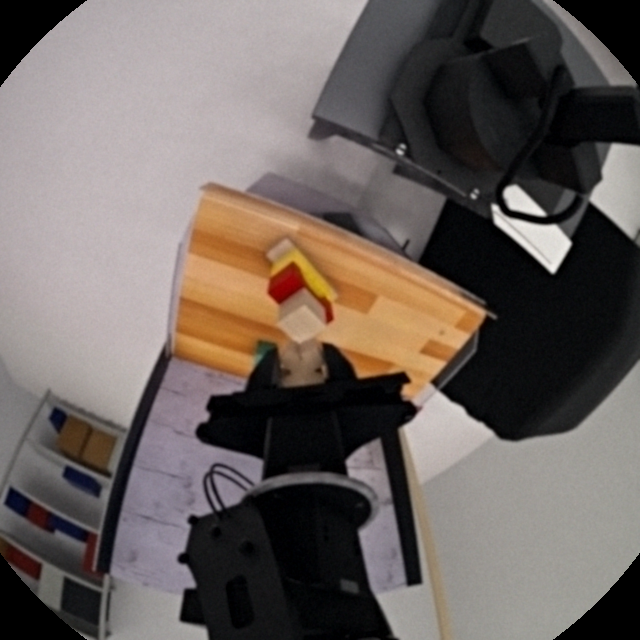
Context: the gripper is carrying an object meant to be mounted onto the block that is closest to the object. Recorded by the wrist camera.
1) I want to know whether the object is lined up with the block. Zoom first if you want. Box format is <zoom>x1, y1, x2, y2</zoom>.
<zoom>250, 260, 380, 390</zoom>
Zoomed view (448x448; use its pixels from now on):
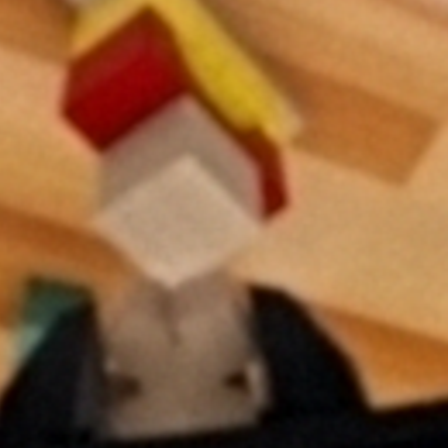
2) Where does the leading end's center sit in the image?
(179,334)
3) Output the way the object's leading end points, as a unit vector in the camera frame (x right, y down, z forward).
[-0.06, -0.18, 0.98]
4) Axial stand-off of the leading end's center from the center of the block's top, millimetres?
34 mm
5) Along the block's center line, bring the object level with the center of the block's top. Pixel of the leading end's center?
(178,229)
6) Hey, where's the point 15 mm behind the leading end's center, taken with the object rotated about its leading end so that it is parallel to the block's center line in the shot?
(180,389)
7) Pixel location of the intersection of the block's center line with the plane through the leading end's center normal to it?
(180,335)
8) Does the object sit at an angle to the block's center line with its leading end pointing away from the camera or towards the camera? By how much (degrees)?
26° away
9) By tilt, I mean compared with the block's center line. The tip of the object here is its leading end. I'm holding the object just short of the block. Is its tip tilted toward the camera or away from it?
Away from the camera.
